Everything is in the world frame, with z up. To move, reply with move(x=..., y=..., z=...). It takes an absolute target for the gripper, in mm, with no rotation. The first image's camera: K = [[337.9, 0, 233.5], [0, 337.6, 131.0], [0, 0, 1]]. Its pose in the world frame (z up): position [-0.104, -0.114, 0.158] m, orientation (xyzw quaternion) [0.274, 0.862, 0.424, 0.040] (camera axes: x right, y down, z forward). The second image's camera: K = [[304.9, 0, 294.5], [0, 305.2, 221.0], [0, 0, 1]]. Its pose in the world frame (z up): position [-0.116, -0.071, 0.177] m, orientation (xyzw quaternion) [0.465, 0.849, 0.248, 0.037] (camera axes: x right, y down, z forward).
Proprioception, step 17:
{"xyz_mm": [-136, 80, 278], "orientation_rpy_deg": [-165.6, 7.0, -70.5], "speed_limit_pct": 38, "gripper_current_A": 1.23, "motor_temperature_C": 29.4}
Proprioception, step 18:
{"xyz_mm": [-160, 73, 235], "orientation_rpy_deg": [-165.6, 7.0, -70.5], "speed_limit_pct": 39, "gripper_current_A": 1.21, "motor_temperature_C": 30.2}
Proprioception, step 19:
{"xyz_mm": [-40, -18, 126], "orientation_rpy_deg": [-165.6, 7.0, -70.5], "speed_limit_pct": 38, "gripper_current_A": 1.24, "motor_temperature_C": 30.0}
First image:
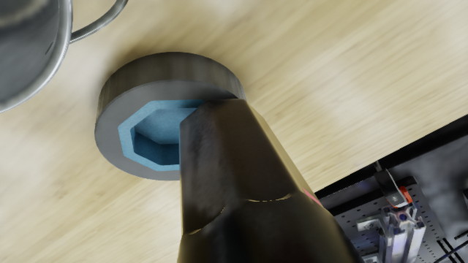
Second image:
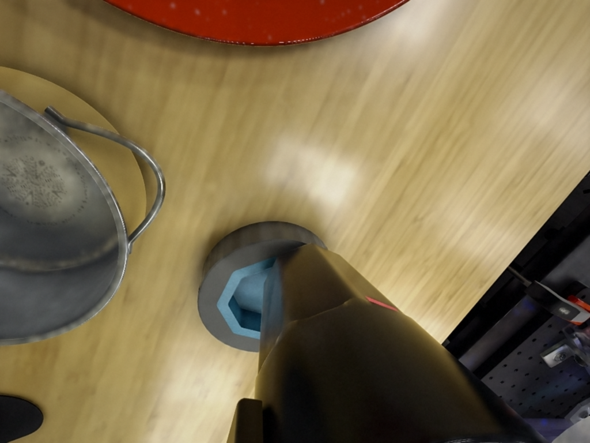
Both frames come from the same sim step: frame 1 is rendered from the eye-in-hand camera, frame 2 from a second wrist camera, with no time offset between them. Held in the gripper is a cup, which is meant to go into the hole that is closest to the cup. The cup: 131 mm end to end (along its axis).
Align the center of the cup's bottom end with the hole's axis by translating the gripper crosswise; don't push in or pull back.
move(x=-13, y=-25, z=126)
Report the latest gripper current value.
1.24 A
